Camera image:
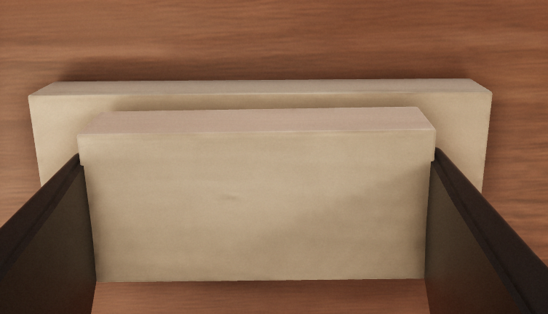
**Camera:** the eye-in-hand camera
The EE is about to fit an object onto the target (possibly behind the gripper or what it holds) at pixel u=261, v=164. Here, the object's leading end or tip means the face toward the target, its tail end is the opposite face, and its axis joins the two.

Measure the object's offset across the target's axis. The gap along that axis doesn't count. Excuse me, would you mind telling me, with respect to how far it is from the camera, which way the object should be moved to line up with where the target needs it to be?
Nearer the camera

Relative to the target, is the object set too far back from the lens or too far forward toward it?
Too far back from the lens, 2.0 mm.
